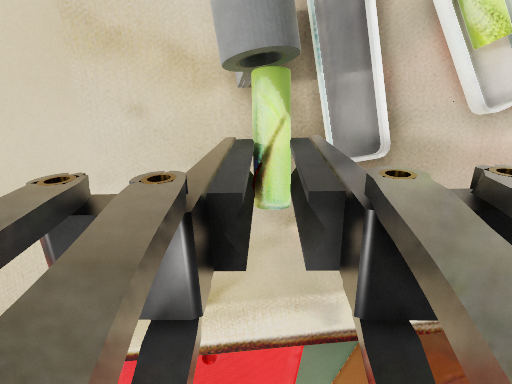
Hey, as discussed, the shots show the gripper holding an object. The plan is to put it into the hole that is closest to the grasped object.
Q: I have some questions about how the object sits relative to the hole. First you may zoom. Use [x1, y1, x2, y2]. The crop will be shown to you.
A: [190, 20, 380, 210]
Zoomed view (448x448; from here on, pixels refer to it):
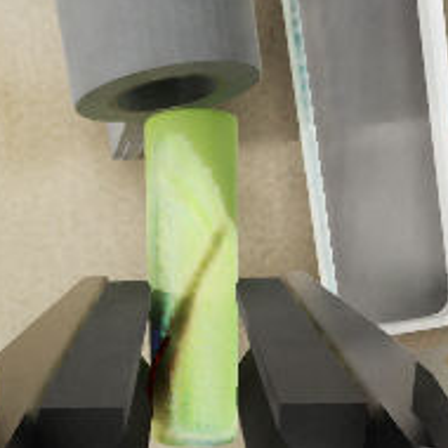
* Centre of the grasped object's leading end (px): [191, 119]
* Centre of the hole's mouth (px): [167, 94]
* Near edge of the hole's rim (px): [164, 79]
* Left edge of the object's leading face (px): [144, 120]
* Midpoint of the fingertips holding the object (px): [193, 337]
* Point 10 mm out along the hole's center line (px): [177, 162]
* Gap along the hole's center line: 3.0 mm
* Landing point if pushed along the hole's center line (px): [188, 99]
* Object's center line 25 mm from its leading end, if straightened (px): [214, 276]
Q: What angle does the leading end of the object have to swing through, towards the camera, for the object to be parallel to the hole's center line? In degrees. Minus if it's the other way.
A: 1
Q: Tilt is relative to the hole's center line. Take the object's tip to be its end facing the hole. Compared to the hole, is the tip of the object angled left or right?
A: Right.
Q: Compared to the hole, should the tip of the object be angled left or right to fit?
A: Left.
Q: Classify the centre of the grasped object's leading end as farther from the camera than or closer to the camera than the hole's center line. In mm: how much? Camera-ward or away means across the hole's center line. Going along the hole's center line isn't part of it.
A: 4.8 mm farther
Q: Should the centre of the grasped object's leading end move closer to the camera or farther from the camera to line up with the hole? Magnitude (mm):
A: 4.8 mm closer
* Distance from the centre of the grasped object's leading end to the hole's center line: 5.7 mm
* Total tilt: 8°
